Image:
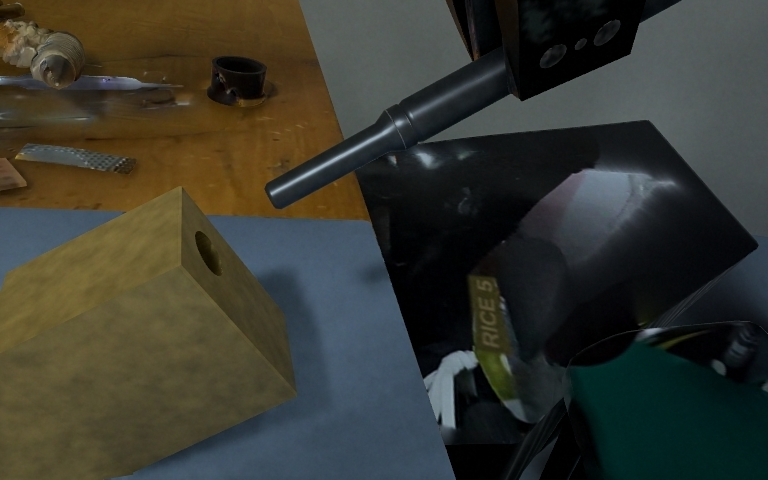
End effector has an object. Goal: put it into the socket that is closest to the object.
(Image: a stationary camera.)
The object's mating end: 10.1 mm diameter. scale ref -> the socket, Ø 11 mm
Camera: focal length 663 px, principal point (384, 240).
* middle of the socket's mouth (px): (209, 253)
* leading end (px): (270, 198)
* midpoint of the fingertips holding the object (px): (551, 57)
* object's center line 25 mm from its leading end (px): (370, 143)
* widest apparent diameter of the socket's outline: 50 px
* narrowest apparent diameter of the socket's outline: 16 px
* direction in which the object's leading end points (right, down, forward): [-0.88, 0.48, -0.02]
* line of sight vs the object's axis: 84 degrees
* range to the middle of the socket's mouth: 15.0 cm
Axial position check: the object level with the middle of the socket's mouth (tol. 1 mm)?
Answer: no
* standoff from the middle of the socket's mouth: 17.2 mm
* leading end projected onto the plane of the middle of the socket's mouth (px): (201, 232)
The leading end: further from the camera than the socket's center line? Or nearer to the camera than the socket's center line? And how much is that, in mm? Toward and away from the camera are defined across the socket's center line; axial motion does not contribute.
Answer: 1.9 mm further
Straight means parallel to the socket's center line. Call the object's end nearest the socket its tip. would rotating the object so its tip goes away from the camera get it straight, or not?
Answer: yes
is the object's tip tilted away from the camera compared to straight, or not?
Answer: no
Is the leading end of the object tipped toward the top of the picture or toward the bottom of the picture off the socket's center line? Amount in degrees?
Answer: 2 degrees down
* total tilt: 7 degrees
